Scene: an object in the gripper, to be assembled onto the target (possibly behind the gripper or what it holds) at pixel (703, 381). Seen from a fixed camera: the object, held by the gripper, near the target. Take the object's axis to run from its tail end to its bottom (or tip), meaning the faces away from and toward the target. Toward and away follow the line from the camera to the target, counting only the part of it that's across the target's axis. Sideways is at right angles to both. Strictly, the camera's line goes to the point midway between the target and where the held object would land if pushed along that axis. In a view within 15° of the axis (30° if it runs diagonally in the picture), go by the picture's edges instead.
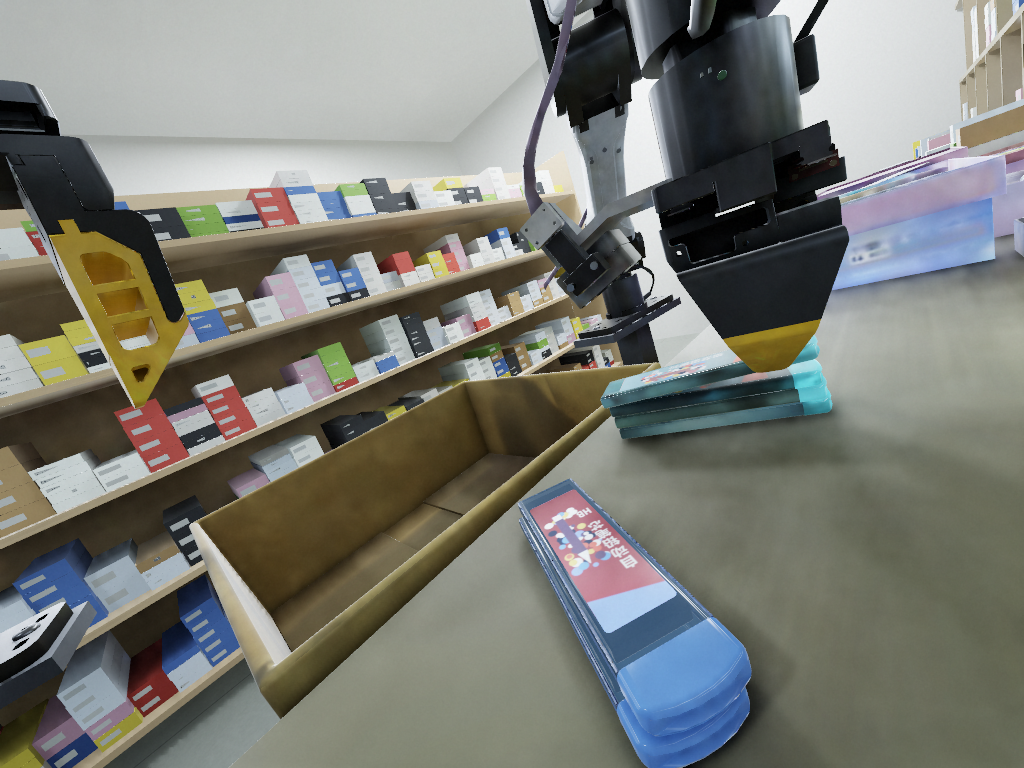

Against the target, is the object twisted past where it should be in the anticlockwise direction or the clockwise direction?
clockwise
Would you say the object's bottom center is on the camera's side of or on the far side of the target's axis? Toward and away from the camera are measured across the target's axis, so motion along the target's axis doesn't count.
camera's side
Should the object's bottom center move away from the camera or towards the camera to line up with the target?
away
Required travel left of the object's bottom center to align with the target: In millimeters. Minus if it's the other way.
-1.4
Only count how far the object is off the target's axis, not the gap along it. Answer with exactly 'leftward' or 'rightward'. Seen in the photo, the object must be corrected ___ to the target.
rightward
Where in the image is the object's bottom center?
[700, 378]
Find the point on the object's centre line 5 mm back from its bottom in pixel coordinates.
[697, 370]
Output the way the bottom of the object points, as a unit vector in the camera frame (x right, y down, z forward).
[0.40, 0.90, 0.19]
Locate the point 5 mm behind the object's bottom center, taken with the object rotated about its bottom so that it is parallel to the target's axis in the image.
[698, 370]
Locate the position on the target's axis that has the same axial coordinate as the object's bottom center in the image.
[701, 373]
